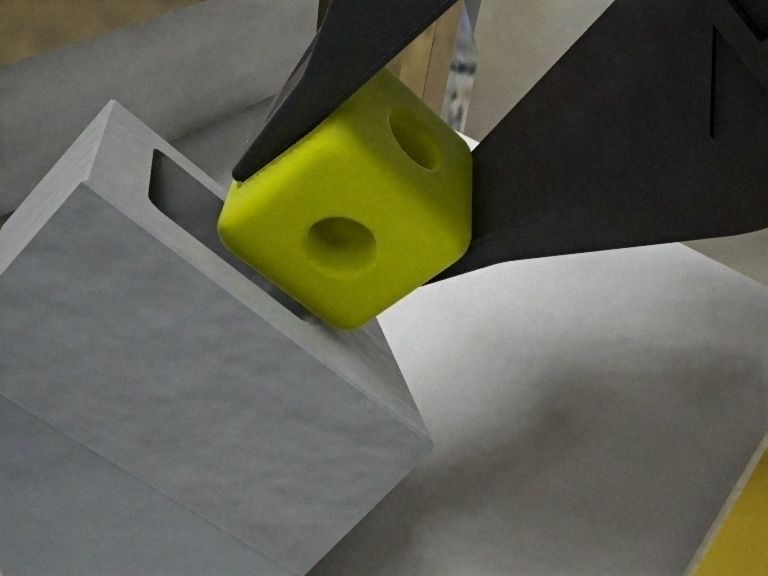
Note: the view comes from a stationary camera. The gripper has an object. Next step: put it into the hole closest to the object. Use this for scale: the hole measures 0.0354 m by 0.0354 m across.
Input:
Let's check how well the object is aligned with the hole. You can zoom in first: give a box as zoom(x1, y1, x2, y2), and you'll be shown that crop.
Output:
zoom(70, 50, 470, 450)
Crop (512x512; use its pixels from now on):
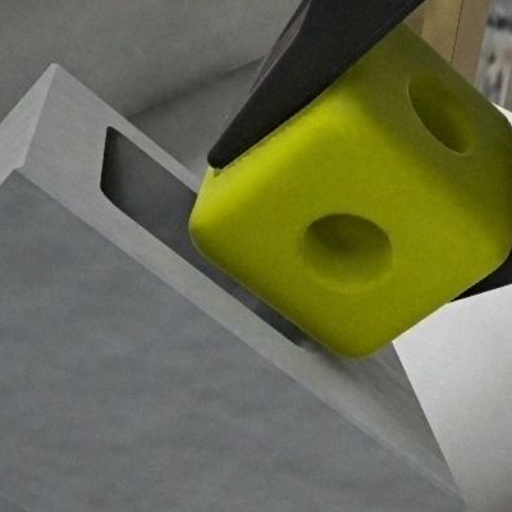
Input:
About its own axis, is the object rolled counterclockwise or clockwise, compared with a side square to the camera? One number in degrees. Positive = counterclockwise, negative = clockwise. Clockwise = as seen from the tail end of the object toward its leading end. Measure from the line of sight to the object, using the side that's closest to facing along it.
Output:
+22
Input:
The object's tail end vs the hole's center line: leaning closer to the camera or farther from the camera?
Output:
Closer
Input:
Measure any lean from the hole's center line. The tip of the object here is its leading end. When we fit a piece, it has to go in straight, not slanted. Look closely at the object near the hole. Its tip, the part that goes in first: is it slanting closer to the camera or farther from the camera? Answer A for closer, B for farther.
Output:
B
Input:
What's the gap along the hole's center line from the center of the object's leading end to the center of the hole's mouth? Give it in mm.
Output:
6 mm
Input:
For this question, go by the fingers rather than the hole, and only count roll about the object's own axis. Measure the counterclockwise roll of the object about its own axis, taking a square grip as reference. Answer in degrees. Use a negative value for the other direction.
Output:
+2
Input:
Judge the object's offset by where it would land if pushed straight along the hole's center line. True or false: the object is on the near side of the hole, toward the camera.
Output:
False
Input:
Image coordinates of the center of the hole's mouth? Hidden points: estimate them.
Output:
(202, 232)
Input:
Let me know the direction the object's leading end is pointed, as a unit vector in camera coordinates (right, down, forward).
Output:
[-0.70, 0.49, 0.52]
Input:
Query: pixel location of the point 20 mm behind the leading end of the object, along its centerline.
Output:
(376, 166)
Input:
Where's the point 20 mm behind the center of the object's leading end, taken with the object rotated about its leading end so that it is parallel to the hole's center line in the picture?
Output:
(375, 143)
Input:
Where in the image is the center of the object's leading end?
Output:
(284, 240)
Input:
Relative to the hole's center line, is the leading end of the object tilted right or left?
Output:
Left
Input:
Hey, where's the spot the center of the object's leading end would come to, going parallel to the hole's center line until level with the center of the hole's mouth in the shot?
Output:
(258, 269)
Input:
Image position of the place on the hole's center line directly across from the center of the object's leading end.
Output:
(230, 202)
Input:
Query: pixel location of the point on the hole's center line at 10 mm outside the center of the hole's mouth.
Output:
(248, 181)
